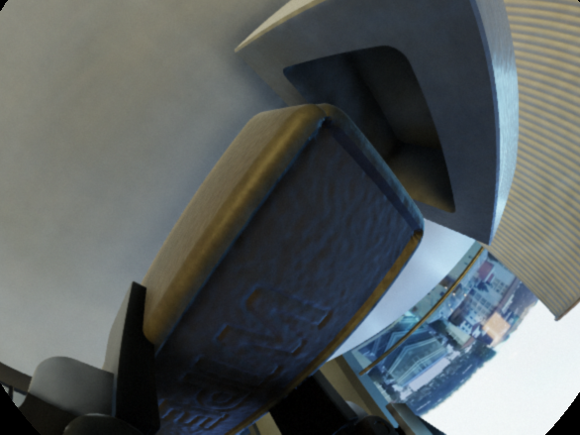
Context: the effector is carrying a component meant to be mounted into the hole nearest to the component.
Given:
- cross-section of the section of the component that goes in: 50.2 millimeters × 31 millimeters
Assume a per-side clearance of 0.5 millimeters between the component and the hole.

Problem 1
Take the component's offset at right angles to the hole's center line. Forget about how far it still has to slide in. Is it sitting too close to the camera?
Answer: No
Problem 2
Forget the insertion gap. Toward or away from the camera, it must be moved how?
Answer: Toward the camera
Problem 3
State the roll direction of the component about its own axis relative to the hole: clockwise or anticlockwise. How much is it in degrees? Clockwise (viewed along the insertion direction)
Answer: anticlockwise, 8°
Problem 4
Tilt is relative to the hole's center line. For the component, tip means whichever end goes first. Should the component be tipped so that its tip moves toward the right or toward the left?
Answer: Its tip should move toward the left.
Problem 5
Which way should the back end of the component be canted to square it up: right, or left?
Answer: It should be canted right.
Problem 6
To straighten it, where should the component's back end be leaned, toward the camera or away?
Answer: It should be leaned toward the camera.
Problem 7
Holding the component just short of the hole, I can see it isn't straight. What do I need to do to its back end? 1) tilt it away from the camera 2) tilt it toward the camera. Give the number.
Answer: 2
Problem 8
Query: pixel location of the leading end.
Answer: (355, 162)
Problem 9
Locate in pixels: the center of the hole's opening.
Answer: (382, 145)
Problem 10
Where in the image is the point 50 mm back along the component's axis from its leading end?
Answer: (242, 313)
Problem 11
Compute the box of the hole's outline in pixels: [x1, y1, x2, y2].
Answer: [278, 43, 456, 215]
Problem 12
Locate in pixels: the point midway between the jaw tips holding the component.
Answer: (209, 337)
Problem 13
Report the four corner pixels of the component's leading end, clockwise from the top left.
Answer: (274, 107), (338, 96), (430, 221), (361, 192)
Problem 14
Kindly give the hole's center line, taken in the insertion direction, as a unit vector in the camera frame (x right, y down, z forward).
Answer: [0.57, -0.82, 0.09]
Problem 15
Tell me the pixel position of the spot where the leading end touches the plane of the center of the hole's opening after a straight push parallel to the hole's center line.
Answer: (364, 147)
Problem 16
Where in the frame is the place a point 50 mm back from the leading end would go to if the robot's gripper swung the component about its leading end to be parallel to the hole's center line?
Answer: (245, 321)
